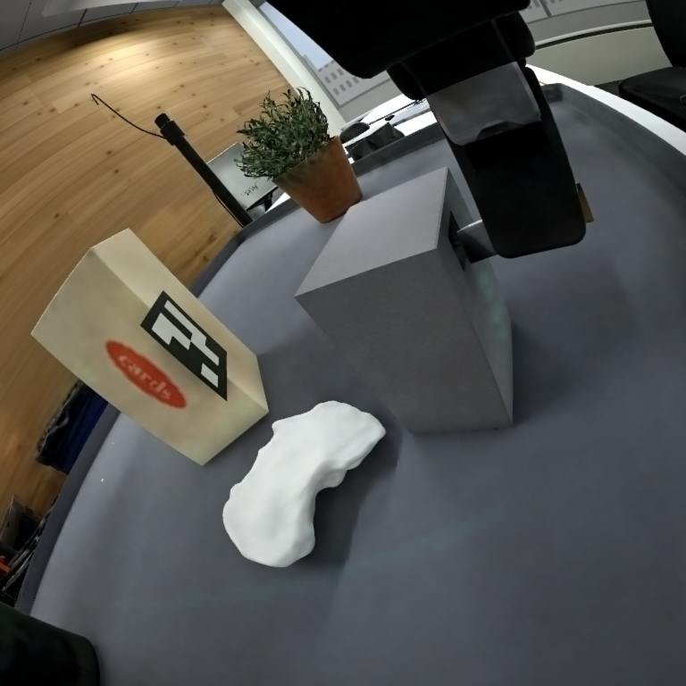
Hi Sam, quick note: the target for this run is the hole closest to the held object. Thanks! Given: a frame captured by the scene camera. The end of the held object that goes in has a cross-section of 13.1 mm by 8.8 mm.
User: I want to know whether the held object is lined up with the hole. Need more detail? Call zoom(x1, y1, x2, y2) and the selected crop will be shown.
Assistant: zoom(440, 120, 640, 320)
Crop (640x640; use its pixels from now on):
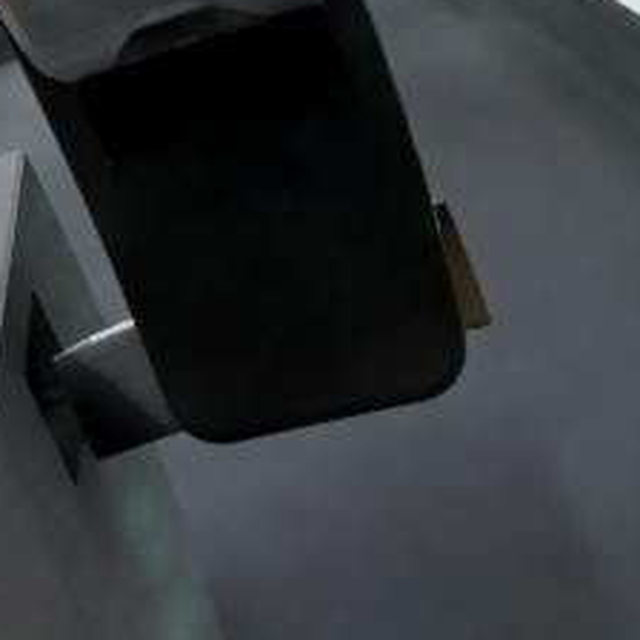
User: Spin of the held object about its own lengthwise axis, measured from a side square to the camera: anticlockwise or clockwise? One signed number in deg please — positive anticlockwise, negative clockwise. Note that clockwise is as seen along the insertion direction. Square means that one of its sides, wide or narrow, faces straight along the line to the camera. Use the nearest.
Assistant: 5
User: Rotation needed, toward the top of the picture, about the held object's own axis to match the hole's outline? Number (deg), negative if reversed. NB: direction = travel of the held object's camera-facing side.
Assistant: -23
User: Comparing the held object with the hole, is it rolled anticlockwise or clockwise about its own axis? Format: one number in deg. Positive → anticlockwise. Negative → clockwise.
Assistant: -23
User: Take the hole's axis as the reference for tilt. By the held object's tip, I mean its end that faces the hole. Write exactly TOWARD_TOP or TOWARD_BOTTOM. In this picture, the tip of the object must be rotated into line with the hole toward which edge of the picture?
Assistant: TOWARD_TOP
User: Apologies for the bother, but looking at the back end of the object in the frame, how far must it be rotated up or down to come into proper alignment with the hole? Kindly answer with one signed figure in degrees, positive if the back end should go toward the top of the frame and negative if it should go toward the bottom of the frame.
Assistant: -5°
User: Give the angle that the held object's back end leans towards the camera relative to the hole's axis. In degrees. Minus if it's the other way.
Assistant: 5
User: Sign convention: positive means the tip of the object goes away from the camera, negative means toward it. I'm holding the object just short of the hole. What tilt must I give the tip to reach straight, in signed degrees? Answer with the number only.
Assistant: -5
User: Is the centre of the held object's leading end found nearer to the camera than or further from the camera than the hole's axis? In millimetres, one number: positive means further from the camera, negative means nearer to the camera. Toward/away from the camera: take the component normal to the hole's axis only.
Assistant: 0.6
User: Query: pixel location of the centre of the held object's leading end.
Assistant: x=93, y=396
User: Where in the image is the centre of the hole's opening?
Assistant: x=55, y=384
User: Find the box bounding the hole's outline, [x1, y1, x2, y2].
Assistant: [23, 286, 81, 492]
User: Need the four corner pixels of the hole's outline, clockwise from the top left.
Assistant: x=32, y=286, x=81, y=391, x=77, y=492, x=23, y=376
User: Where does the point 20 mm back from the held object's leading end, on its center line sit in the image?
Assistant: x=321, y=309
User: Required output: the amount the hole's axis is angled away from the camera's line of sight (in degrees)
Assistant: 77
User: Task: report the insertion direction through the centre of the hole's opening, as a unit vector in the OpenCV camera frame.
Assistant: [-0.79, 0.17, 0.59]
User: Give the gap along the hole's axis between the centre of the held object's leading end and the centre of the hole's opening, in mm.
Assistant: 2.7
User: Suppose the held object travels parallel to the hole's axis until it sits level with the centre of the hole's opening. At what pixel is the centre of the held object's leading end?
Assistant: x=63, y=404
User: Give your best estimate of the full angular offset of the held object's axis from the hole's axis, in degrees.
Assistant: 7
